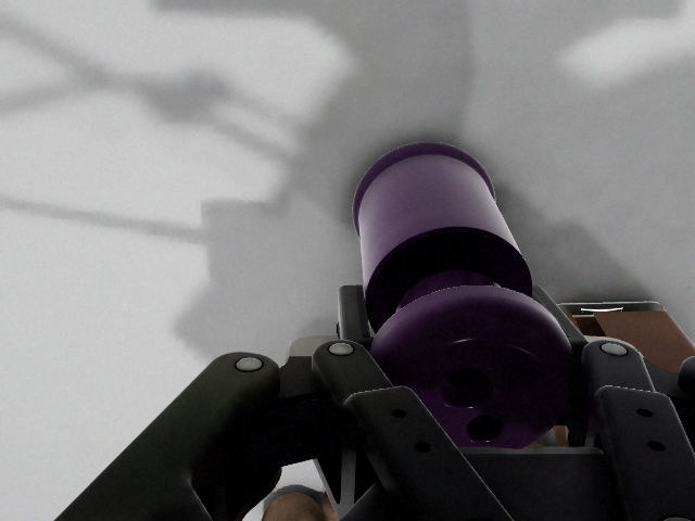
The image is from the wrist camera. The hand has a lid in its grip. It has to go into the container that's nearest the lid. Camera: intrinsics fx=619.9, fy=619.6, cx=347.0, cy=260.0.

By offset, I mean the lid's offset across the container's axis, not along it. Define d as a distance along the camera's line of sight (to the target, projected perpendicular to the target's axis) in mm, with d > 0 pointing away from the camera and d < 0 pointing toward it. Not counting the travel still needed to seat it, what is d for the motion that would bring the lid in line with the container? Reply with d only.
-2.6
